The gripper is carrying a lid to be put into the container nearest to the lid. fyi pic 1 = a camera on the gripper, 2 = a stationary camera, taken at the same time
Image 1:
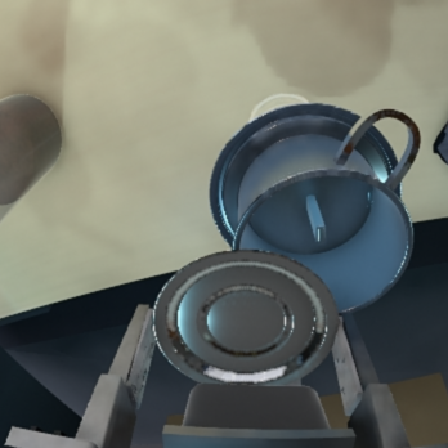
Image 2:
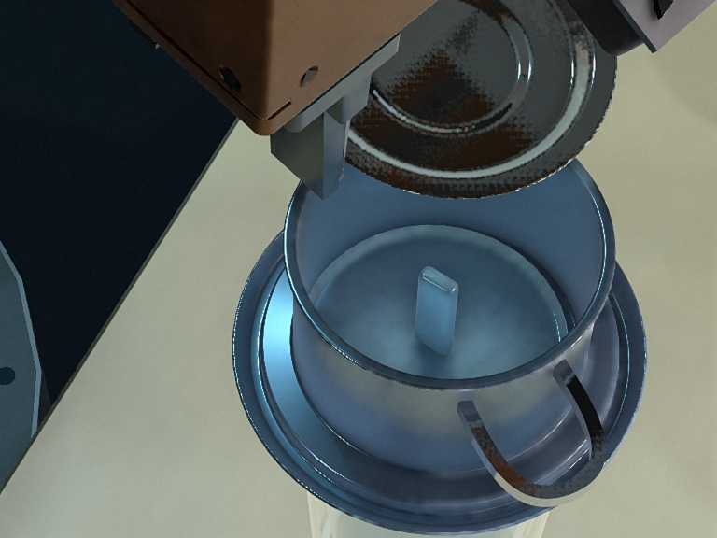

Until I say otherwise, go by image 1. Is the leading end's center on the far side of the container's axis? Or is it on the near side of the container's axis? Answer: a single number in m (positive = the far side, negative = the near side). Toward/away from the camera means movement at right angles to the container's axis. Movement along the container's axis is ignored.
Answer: 0.0232
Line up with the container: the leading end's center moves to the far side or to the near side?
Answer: Near side
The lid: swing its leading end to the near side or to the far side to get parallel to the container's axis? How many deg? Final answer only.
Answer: Near side, 8 degrees
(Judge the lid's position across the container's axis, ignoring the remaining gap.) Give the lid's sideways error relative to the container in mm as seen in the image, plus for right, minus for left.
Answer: -34.1 mm
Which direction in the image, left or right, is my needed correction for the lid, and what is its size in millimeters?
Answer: Right, 34.1 mm
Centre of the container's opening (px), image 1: (325, 256)
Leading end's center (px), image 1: (245, 321)
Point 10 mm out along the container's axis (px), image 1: (330, 273)
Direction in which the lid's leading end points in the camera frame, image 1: [0.01, -0.61, 0.79]
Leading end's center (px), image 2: (443, 62)
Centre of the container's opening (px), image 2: (449, 241)
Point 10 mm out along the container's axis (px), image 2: (452, 216)
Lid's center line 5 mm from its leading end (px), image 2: (446, 50)
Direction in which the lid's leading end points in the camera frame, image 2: [-0.12, 0.42, 0.90]
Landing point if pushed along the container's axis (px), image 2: (441, 81)
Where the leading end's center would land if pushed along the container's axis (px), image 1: (245, 309)
